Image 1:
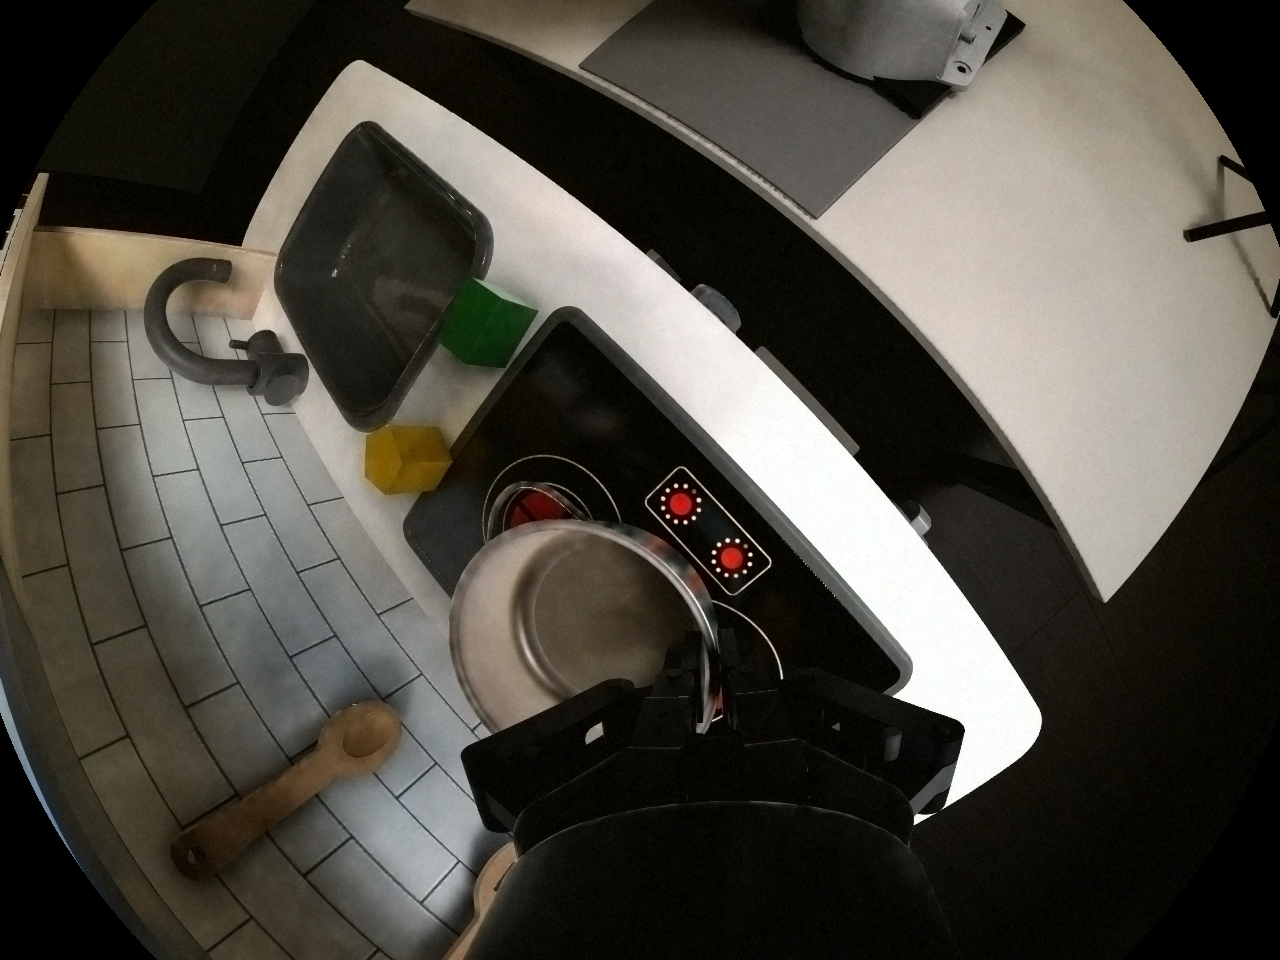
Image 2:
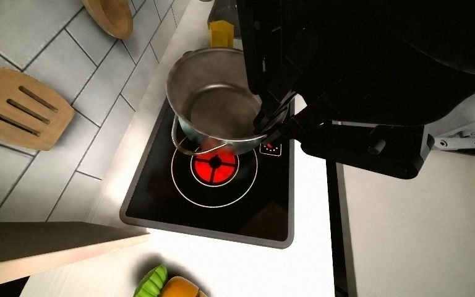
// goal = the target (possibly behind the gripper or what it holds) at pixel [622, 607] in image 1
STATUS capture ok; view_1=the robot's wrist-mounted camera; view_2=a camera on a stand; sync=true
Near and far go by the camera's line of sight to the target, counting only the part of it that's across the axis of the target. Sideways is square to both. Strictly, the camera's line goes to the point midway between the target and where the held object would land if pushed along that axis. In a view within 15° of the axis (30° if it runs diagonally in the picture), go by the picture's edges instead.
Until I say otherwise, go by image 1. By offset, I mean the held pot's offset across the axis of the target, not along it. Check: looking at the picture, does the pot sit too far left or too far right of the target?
Too far right
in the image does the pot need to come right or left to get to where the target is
left
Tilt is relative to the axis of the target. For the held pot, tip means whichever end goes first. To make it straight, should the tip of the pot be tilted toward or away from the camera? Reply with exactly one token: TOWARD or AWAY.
TOWARD
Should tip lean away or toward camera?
toward
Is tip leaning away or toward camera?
away
